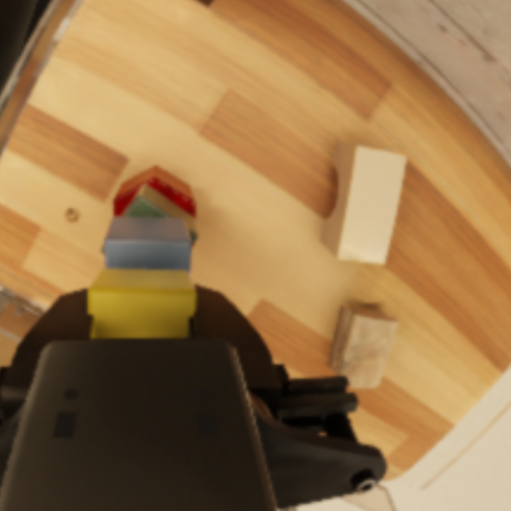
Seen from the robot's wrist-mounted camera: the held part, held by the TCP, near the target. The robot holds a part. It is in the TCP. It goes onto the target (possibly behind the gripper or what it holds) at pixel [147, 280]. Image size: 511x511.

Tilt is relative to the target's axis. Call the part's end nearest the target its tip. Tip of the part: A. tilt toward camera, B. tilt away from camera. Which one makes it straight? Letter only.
A

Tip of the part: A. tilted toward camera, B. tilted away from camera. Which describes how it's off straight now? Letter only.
B

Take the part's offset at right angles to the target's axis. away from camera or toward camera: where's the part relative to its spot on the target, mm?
away from camera, 8.2 mm
